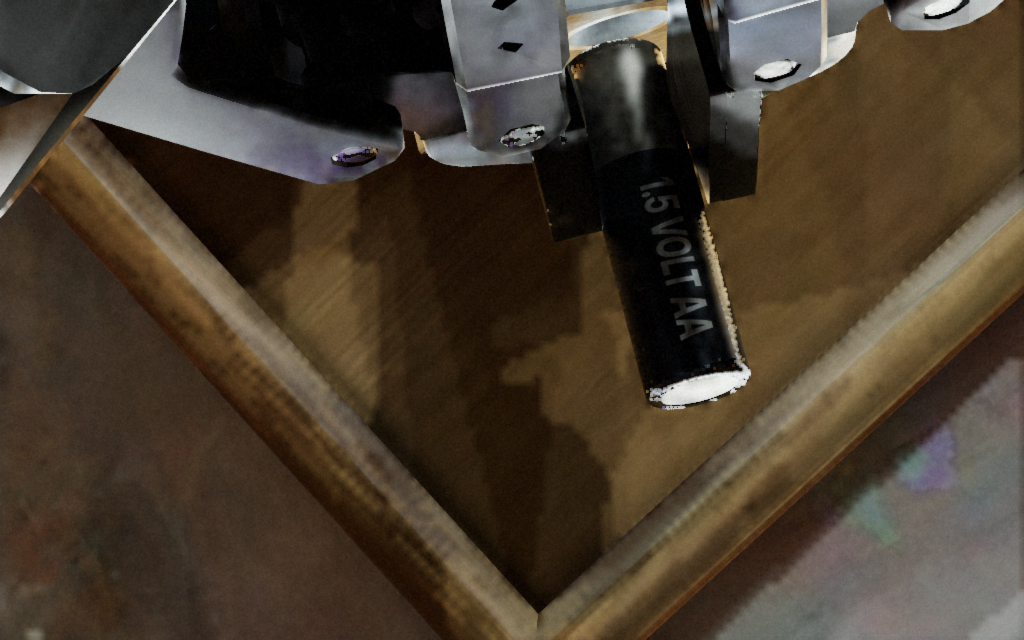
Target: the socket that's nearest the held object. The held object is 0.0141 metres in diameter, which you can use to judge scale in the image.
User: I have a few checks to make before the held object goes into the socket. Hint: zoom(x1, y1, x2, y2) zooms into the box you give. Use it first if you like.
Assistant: zoom(320, 0, 810, 490)
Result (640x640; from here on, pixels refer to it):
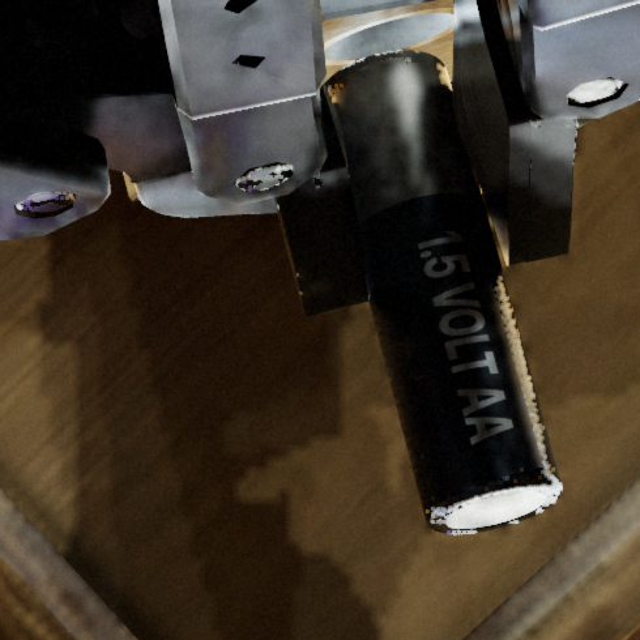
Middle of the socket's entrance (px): (389, 37)
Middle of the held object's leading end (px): (378, 71)
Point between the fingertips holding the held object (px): (411, 199)
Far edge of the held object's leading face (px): (385, 98)
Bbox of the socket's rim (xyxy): [322, 12, 456, 60]
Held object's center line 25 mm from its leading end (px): (434, 282)
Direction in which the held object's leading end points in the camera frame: [-0.22, -0.91, 0.34]
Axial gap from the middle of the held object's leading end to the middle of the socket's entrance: 3.1 mm
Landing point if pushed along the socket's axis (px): (370, 43)
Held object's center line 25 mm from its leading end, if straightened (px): (439, 297)
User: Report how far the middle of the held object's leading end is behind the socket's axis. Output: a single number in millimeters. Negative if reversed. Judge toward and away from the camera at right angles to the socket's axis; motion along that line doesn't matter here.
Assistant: 0.3
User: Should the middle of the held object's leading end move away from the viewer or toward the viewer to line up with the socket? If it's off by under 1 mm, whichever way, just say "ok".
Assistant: ok
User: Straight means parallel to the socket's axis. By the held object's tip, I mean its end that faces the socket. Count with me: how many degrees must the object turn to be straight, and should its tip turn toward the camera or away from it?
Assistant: 15 degrees, toward the camera.
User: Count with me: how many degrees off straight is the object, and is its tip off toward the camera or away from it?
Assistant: 15 degrees, away from the camera.
